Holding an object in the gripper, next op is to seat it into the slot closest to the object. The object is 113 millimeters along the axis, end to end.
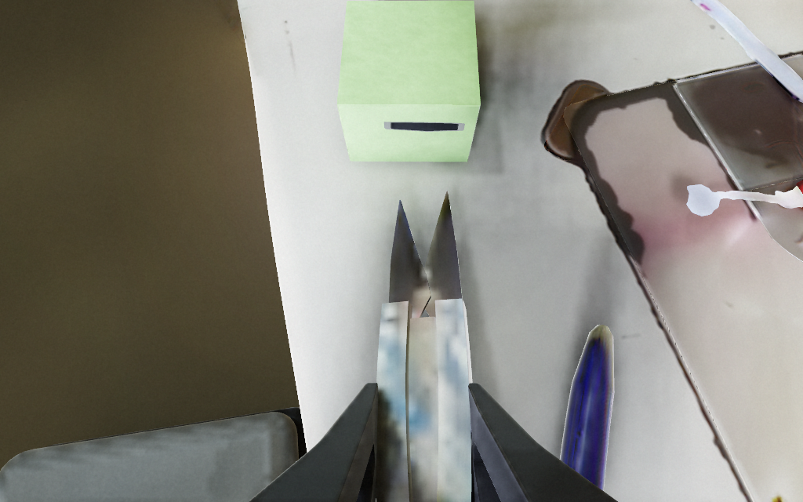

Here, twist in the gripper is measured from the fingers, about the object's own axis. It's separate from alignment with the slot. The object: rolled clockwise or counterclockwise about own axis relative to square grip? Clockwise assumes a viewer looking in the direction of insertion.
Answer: counterclockwise
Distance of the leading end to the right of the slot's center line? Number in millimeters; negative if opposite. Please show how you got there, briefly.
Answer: Leading end at (423, 195), slot at (424, 126)
Gap along the axis ≈ 24.5 mm
Pushed straight in, it lands at (423, 136)
Its miss has a component of 0.5 px left
Scale that way ≈ 2.8 px/mm
Offset = 0.5 / 2.8 = 0.2 mm
Answer: -0.2
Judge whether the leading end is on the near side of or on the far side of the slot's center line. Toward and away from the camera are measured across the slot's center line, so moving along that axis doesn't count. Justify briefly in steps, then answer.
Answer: Leading end at (423, 195), slot at (424, 126)
Gap along the axis ≈ 24.5 mm
Pushed straight in, it lands at (423, 136)
Its miss has a component of 9.4 px to the far side
Scale that way ≈ 1.78 px/mm
Offset = 9.4 / 1.78 = 5.3 mm
Answer: far side
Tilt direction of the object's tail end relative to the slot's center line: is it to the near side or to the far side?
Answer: near side
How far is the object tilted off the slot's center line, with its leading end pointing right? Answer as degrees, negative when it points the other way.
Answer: -1
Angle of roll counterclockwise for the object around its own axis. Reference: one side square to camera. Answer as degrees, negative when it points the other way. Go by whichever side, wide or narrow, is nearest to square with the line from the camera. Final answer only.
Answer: 11
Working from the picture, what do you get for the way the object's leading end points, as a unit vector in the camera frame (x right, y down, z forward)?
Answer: [0.01, -0.86, 0.51]
